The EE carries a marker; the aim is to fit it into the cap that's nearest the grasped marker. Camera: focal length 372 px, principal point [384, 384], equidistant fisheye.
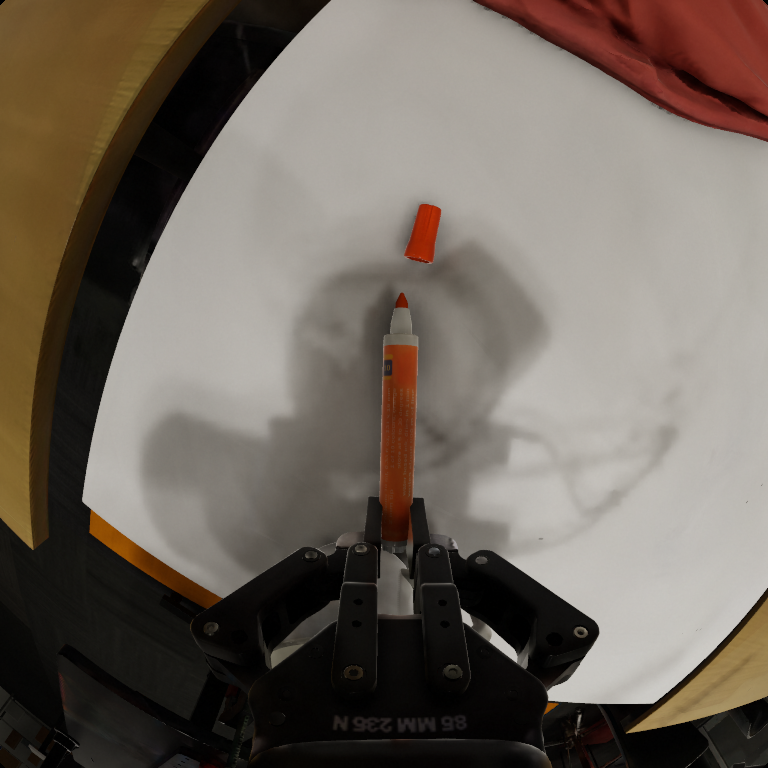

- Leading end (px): [402, 292]
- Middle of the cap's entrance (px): [418, 259]
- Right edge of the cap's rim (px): [429, 262]
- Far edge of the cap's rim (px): [417, 261]
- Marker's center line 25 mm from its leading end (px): [400, 343]
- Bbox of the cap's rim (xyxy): [407, 256, 429, 262]
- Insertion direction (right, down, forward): [0.23, -0.95, -0.22]
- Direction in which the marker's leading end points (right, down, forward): [0.03, -1.00, 0.04]
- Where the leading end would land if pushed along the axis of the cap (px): [410, 257]
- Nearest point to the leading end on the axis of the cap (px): [410, 294]

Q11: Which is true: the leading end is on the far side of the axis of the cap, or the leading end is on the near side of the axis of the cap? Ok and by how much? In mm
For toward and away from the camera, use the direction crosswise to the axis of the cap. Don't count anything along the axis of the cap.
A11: Hard to tell from this view: probably between 15 mm to the near side and 2 mm to the far side. I'd look again from closer, or from another side.

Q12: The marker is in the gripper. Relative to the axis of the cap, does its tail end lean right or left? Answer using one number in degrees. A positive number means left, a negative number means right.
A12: -12

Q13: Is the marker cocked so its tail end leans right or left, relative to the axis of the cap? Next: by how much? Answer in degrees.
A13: 12 deg right

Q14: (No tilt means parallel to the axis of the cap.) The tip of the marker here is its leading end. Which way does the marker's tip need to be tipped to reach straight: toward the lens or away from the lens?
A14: Toward the lens, by 15°.
